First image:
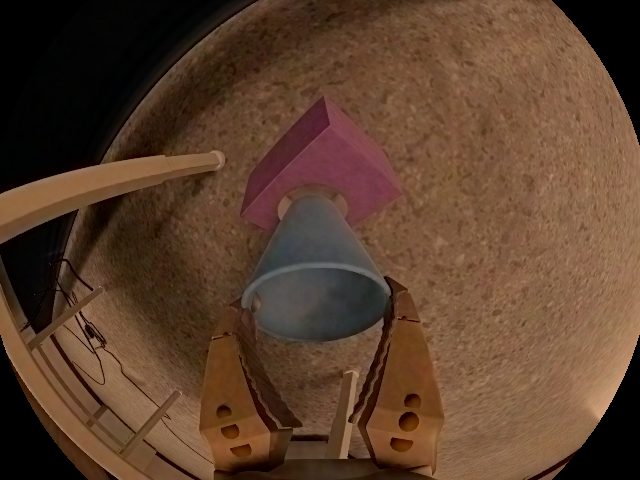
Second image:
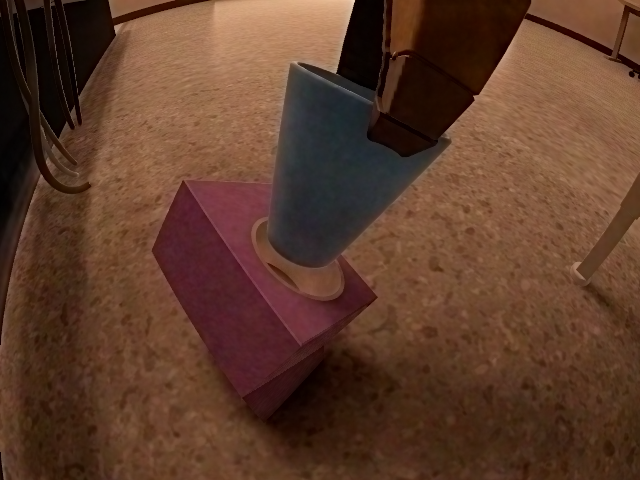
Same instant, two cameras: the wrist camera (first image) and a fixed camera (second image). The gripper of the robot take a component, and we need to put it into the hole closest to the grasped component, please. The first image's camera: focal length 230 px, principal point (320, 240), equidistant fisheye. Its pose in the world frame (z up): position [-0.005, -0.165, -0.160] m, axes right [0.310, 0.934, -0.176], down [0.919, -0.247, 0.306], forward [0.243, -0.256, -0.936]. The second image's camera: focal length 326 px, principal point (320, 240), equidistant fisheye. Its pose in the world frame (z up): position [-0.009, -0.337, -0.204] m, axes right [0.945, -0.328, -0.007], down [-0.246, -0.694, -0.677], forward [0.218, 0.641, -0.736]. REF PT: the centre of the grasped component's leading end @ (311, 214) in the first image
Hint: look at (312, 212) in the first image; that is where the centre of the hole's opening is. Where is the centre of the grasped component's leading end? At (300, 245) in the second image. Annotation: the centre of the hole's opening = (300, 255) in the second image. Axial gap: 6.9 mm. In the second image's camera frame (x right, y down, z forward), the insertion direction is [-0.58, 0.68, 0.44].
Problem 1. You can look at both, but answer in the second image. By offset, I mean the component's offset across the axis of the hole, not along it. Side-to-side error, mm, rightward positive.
-4 mm
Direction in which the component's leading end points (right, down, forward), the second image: [-0.40, 0.76, 0.51]
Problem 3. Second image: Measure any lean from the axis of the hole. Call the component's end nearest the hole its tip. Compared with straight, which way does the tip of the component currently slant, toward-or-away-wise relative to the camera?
Away from the camera
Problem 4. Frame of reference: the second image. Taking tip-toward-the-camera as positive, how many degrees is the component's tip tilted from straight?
-5 degrees
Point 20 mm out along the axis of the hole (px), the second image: (319, 232)
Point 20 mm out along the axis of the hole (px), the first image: (313, 230)
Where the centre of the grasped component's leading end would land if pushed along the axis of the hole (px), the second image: (294, 252)
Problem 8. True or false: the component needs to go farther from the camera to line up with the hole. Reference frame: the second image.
True
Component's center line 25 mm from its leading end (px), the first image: (312, 234)
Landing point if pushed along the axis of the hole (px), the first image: (311, 208)
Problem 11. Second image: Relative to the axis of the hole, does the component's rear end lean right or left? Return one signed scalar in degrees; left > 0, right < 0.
11
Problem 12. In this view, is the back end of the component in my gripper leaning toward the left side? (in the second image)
Yes
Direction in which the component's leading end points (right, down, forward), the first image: [-0.05, -0.67, 0.74]
